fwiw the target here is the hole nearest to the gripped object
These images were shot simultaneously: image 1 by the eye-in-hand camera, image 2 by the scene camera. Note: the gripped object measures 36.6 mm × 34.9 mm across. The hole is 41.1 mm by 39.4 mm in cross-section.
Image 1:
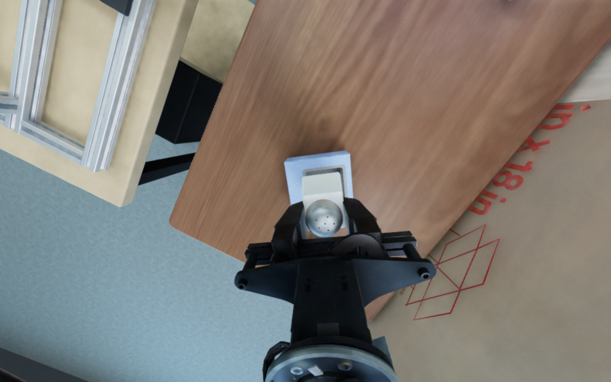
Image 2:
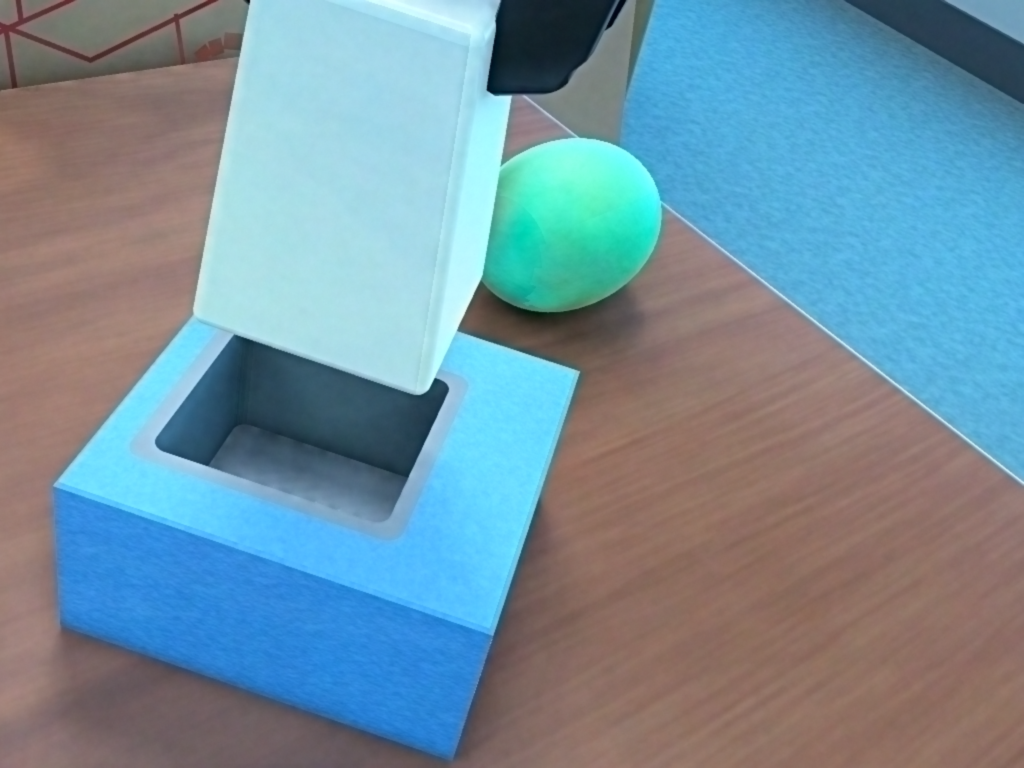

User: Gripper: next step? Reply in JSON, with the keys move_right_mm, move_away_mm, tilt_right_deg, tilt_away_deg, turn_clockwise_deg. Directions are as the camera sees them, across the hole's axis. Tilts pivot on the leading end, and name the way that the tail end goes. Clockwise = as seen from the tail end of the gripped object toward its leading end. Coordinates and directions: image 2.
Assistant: {"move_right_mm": -2.9, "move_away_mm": 5.1, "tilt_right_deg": -1, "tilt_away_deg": 1, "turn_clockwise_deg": 1}

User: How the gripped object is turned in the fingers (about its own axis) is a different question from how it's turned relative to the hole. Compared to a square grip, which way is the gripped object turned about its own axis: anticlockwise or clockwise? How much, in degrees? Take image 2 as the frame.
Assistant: 1 degree anticlockwise
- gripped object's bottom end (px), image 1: [322, 191]
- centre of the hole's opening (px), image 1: [325, 186]
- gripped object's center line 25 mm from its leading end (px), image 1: [323, 199]
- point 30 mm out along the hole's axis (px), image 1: [327, 194]
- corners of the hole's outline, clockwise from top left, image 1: [305, 171], [342, 167], [345, 200], [309, 204]
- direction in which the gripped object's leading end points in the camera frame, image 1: [0.06, -0.28, 0.96]
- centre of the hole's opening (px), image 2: [311, 413]
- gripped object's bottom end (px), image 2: [345, 297]
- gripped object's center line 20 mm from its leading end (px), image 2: [364, 190]
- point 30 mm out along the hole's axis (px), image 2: [330, 275]
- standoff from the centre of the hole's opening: 30 mm
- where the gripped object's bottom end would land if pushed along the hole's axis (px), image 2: [324, 435]
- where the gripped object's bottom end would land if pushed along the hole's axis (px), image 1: [321, 183]

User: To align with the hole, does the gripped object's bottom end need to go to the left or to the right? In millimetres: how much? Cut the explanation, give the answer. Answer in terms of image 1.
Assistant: 4 mm right

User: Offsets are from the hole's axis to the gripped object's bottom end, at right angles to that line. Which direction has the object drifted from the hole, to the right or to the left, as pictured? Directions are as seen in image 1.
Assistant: It has drifted to the left.
